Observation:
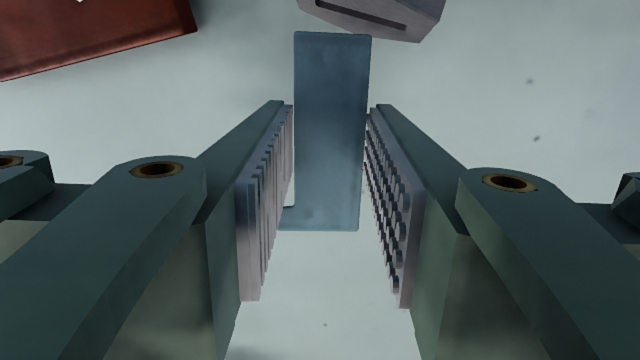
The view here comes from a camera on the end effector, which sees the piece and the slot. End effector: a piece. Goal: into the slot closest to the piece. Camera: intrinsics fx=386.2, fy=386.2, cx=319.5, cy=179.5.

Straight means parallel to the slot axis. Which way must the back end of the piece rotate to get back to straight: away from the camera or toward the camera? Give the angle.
Toward the camera, 13°
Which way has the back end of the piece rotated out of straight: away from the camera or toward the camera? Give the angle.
Away from the camera, 13°
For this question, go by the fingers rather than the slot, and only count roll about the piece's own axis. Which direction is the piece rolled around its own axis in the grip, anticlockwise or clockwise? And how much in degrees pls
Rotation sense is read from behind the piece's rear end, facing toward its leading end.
5 deg clockwise
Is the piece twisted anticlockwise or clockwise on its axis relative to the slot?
clockwise
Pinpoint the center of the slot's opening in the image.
(360, 15)
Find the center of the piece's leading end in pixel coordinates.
(333, 31)
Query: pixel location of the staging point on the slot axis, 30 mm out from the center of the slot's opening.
(331, 116)
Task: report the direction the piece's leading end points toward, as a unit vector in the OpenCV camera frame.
[0.07, -0.93, -0.36]
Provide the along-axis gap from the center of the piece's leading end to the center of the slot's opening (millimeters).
6.6
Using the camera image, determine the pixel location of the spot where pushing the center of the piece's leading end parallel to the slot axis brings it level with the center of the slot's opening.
(339, 8)
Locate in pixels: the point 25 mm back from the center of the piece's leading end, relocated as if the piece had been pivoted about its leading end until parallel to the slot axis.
(309, 115)
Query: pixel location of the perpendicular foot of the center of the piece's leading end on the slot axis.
(354, 38)
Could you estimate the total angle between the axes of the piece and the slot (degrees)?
18
